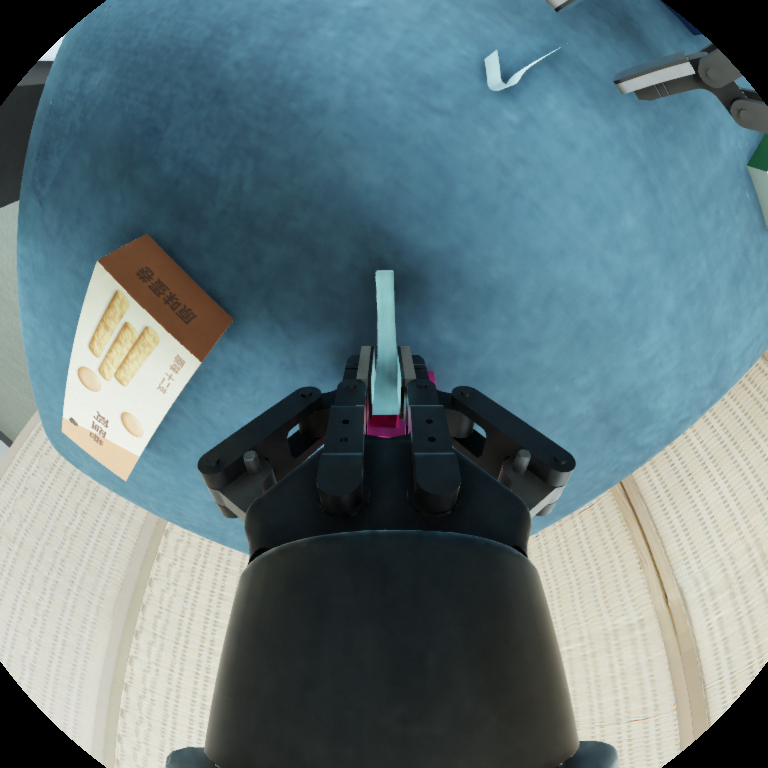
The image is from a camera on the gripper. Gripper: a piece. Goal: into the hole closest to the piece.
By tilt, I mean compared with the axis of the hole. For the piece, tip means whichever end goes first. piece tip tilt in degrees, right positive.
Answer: 5
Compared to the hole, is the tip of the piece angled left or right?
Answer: Right.
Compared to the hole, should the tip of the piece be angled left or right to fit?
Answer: Left.
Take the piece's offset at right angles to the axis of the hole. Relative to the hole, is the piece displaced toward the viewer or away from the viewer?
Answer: Away from the viewer
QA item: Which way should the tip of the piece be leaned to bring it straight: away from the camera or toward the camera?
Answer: The tip should be leaned 16° away from the camera.
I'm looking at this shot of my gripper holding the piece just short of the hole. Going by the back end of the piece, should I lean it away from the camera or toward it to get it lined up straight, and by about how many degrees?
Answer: Toward the camera, 16°
